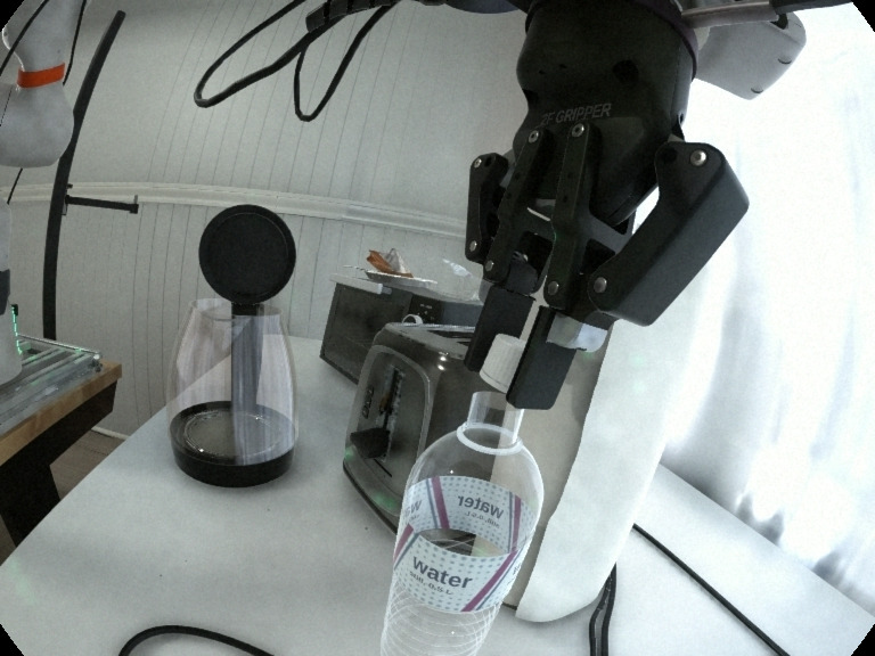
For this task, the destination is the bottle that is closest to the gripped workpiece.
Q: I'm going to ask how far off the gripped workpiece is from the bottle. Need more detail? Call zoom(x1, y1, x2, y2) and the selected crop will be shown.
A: zoom(440, 330, 560, 450)
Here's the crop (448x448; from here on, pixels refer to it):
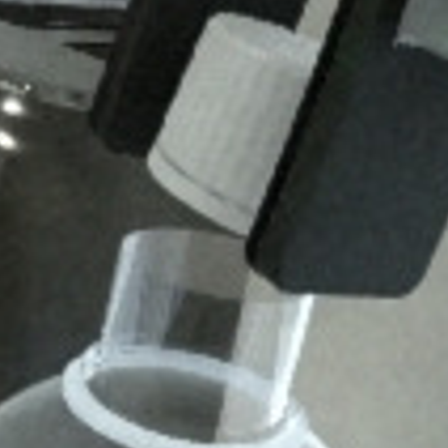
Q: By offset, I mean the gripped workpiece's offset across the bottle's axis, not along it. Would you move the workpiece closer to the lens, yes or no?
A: Yes
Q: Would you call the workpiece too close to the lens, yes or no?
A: No
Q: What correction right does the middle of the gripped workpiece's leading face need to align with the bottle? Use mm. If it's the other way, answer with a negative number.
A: -2.9
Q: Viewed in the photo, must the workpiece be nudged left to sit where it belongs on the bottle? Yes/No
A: Yes
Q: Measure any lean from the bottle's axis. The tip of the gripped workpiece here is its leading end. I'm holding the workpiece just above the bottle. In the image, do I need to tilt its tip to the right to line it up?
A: Yes
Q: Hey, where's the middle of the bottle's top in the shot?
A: [219, 262]
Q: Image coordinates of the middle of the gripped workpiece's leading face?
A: [259, 206]
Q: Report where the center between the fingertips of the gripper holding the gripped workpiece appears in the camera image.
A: [242, 210]
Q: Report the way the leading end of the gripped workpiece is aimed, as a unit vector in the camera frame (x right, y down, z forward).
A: [-0.36, 0.92, 0.17]
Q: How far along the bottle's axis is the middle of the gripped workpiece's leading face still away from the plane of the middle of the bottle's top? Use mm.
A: 6.0 mm
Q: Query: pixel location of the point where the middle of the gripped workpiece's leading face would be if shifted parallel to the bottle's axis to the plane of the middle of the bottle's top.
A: [248, 256]
